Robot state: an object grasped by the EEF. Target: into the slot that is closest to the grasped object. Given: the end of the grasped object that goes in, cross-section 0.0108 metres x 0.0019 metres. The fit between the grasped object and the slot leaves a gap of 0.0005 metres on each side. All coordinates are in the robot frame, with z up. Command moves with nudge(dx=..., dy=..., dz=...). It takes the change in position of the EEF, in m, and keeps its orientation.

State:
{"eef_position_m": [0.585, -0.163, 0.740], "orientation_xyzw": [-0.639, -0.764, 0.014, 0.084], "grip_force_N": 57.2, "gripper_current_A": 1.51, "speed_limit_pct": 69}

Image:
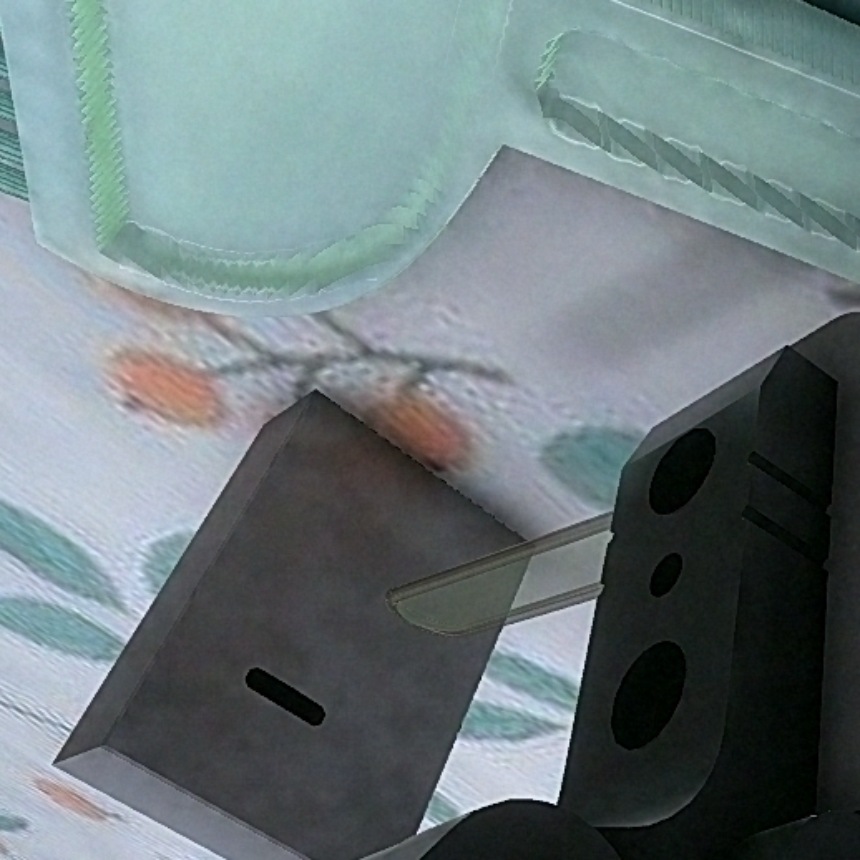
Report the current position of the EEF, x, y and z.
[0.585, -0.163, 0.740]
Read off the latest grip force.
57.2 N
